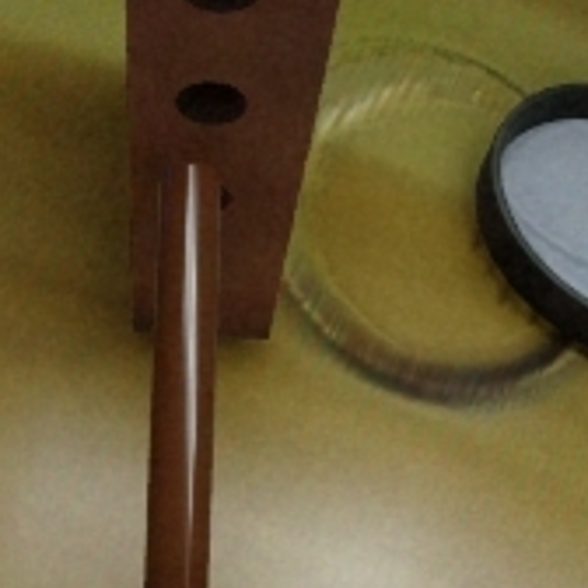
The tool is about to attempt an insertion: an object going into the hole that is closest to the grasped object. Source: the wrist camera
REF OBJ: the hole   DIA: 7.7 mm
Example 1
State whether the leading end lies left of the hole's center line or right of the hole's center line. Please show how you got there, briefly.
Leading end at [190, 172], hole at [211, 103]
Gap along the axis ≈ 8.0 mm
Pushed straight in, it lands at [193, 117]
Its miss has a component of 17.4 px left
Scale that way ≈ 9.26 px/mm
Offset = 17.4 / 9.26 = 1.9 mm
Answer: left

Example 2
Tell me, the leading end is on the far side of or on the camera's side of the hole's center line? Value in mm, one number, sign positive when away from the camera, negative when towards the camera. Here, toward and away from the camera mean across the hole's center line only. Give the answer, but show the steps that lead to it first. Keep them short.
Leading end at [190, 172], hole at [211, 103]
Gap along the axis ≈ 8.0 mm
Pushed straight in, it lands at [193, 117]
Its miss has a component of 14.3 px away from the camera
Scale that way ≈ 5.45 px/mm
Offset = 14.3 / 5.45 = 2.6 mm
Answer: 2.6

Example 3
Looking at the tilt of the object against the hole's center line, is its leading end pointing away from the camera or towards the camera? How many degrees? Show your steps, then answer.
If it were straight, the object would be seen about 54° from end-on
It's seen about 61° from end-on
Its tail end leans 61 - 54 = 7° away from the camera, so its leading end points towards the camera
Answer: towards, 7°

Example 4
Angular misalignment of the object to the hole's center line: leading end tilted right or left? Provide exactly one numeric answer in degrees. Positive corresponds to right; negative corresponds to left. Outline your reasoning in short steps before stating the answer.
Leading end at [190, 172]
30 mm back along its center line: [181, 429]
If it were straight, that would be at [177, 415]
The difference has a component of 4.5 px right
At about 10.1 px/mm, that's 4.5 / 10.1 = 0.4 mm
Its tail end leans asin(0.4 / 30) = 1° that way, so its leading end points left
Answer: -1
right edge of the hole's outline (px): [247, 105]
